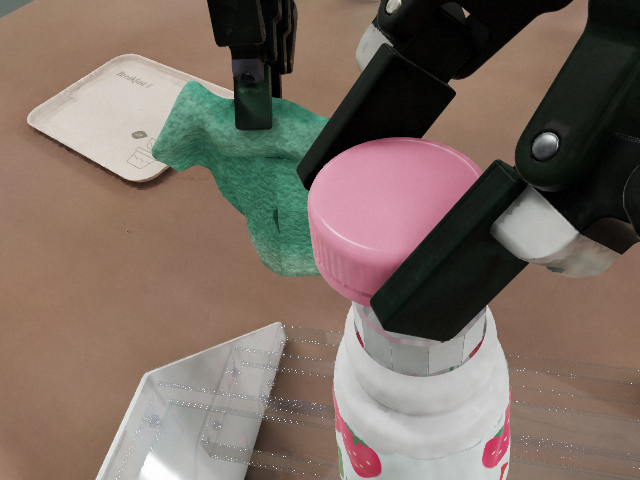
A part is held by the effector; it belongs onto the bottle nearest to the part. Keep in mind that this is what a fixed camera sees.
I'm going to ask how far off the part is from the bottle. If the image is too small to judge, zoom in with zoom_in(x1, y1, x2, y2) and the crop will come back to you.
zoom_in(210, 110, 530, 430)
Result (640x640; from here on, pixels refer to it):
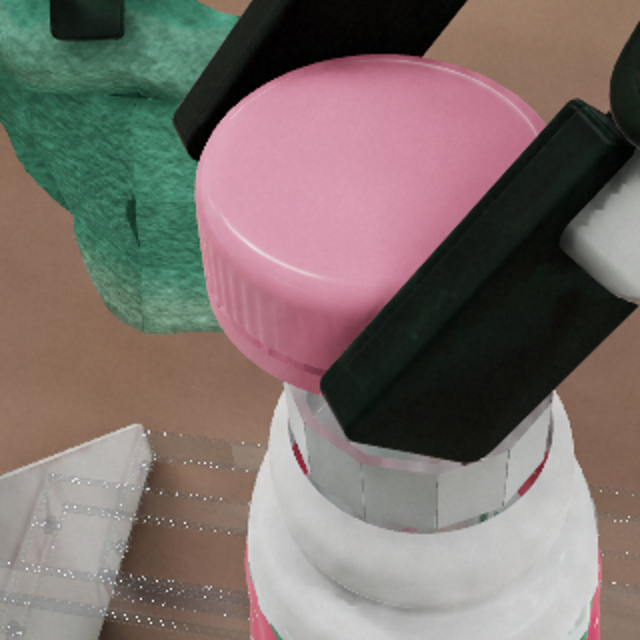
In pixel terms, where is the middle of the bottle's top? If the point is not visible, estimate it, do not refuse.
(417, 355)
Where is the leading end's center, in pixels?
(376, 262)
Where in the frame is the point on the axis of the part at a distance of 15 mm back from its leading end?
(377, 167)
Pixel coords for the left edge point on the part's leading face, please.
(206, 262)
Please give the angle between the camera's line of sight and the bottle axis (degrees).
36°
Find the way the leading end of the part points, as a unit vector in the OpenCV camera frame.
[0.09, 0.68, 0.73]
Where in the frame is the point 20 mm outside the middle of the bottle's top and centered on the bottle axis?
(417, 250)
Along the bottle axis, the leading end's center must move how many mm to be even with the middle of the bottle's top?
16.9 mm
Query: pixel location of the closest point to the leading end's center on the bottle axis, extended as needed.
(417, 267)
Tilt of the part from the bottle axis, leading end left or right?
left
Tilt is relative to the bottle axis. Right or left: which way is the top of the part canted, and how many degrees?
Right, 2 degrees
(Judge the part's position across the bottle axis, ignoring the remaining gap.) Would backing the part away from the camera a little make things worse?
Yes
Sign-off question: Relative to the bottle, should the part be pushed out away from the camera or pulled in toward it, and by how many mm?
In toward the camera, 1.0 mm
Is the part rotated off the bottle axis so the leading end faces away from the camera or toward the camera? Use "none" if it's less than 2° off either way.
none
